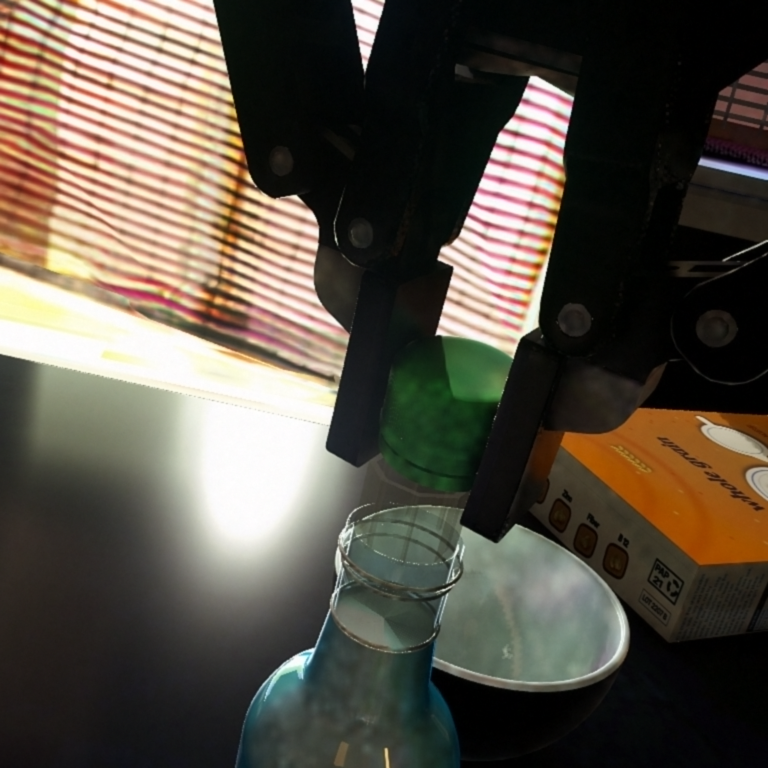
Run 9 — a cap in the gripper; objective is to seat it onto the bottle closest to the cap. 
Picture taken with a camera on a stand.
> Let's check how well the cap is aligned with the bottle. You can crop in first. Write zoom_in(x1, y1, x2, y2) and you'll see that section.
zoom_in(270, 300, 530, 560)
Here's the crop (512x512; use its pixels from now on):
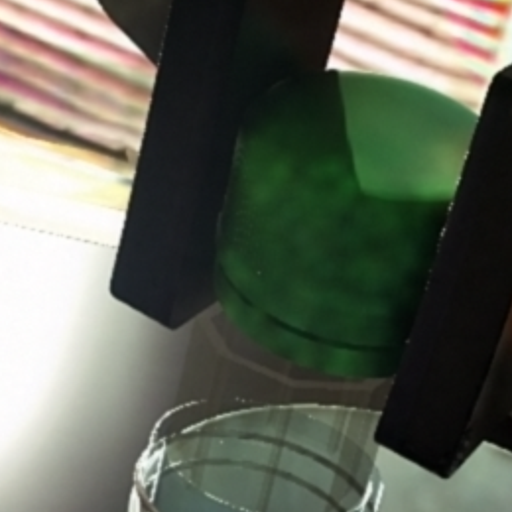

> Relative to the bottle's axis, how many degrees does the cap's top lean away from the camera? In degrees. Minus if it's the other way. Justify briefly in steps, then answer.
If it were straight, the cap would be seen about 68° from end-on
It's seen about 54° from end-on
Its top leans 68 - 54 = 14° toward the camera, so its bottom points away from the camera
Answer: -14

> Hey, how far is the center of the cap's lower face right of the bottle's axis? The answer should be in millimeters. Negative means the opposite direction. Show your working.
Bottom at x=339, y=294, bottle at x=298, y=339
Gap along the axis ≈ 5.6 mm
Pushed straight on, it lands at x=326, y=345
Its miss has a component of 28.4 px right
Scale that way ≈ 10.21 px/mm
Offset = 28.4 / 10.21 = 2.8 mm
Answer: 2.8
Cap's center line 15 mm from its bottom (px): x=371, y=165
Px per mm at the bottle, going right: 10.2
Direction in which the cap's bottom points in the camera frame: [-0.16, 0.84, 0.53]
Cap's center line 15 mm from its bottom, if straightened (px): x=377, y=151
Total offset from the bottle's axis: 2.8 mm
